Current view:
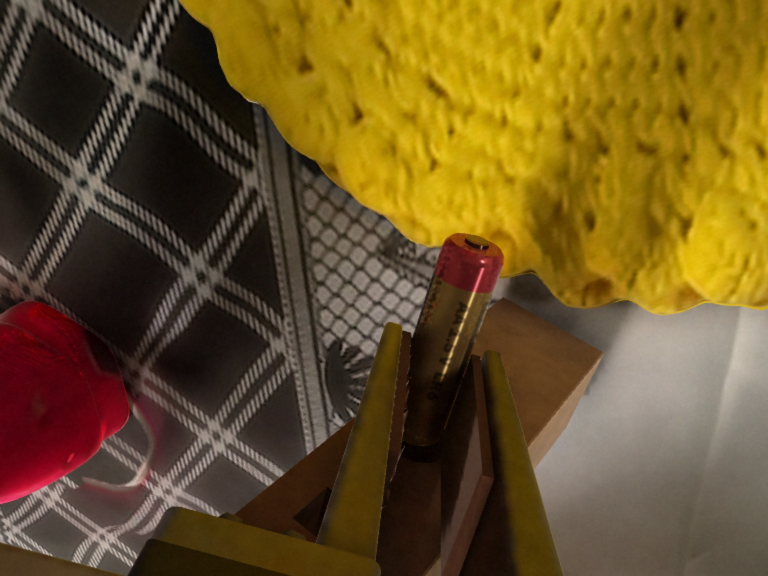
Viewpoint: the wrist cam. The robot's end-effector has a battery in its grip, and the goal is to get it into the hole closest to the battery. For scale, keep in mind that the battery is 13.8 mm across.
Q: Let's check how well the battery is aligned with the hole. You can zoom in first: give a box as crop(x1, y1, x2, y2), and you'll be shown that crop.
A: crop(240, 230, 540, 530)
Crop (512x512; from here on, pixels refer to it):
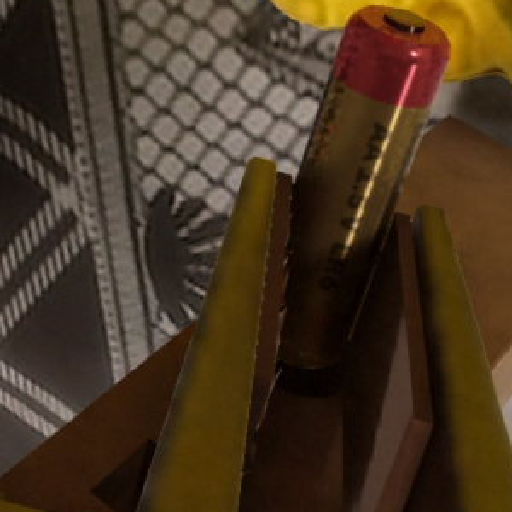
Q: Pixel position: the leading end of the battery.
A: (295, 340)
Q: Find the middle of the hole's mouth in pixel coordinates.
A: (302, 353)
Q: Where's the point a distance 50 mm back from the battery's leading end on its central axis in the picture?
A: (406, 17)
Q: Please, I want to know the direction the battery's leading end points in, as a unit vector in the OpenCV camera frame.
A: [-0.26, 0.88, 0.40]
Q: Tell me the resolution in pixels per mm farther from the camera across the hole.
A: 4.8
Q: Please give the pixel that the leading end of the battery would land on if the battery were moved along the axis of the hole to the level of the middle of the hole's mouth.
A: (287, 362)
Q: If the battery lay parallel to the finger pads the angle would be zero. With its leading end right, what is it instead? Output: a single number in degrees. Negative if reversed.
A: 0
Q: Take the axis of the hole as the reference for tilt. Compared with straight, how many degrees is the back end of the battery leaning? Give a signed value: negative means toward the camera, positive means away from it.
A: +9°
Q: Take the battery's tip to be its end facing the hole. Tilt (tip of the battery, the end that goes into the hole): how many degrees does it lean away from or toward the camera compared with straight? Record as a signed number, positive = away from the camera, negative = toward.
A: -9°
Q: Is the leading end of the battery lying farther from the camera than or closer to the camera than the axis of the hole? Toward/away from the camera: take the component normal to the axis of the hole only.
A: Closer
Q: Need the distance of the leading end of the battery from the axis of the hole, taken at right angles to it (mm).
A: 3 mm
